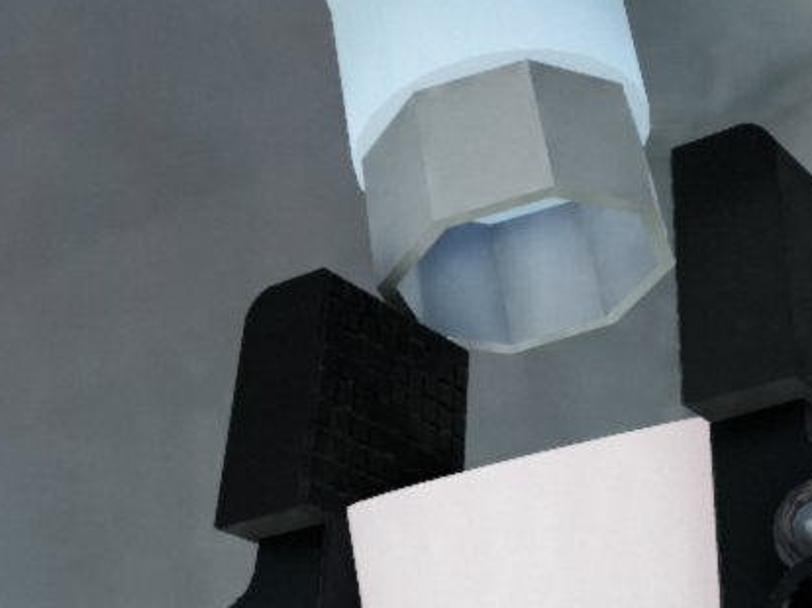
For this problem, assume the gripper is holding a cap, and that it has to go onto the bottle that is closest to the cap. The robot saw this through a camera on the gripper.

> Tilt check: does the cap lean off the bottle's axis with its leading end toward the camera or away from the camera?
Toward

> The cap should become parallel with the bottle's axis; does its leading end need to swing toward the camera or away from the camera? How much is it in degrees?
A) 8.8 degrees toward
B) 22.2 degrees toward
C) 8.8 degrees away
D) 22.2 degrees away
D

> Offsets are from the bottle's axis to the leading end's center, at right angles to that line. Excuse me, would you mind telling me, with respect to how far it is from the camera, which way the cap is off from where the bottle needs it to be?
Too near the camera

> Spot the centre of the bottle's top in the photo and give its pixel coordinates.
(530, 275)

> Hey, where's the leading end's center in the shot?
(566, 456)

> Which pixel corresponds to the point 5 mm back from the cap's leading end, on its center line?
(582, 531)

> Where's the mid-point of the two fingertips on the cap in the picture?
(562, 303)

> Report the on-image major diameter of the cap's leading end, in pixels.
444 px

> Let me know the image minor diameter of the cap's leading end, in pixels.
17 px

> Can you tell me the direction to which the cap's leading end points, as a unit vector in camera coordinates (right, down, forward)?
[-0.23, -0.93, 0.29]

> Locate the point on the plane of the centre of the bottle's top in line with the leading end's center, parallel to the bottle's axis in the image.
(520, 221)
